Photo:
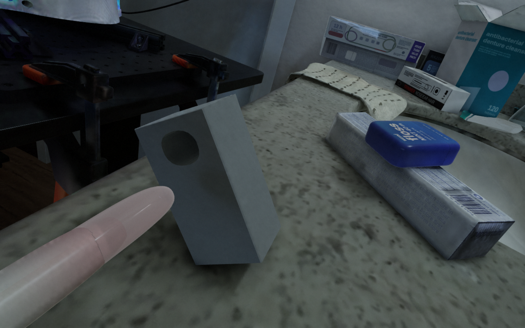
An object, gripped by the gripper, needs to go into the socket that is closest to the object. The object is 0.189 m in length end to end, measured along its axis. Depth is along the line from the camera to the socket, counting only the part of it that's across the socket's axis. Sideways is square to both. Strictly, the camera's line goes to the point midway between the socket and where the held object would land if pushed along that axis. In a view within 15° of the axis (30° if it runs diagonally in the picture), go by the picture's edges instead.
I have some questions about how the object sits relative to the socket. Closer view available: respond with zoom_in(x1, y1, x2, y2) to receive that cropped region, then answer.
zoom_in(70, 30, 330, 290)
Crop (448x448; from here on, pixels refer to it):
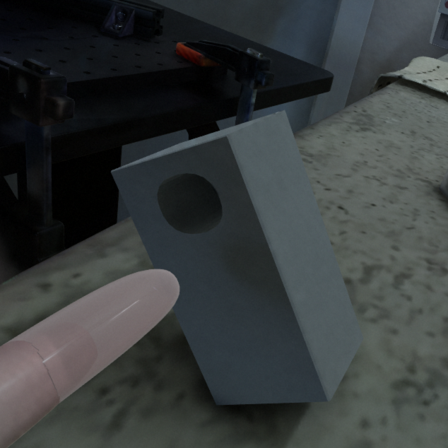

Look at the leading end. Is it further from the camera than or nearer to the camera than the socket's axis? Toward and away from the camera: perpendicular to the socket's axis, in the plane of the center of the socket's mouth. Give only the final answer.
nearer

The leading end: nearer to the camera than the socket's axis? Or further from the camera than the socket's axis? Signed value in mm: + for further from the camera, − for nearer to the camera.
-1.5

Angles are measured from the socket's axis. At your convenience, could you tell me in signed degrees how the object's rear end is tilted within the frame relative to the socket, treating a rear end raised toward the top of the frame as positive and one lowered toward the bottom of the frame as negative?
+2°

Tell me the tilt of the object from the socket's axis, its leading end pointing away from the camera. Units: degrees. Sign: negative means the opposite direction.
1

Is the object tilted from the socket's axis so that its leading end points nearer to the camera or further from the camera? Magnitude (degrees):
1° further
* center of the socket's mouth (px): [189, 204]
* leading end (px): [164, 282]
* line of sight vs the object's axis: 46°
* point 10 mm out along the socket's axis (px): [157, 222]
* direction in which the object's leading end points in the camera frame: [0.35, -0.34, 0.87]
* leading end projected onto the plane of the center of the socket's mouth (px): [221, 239]
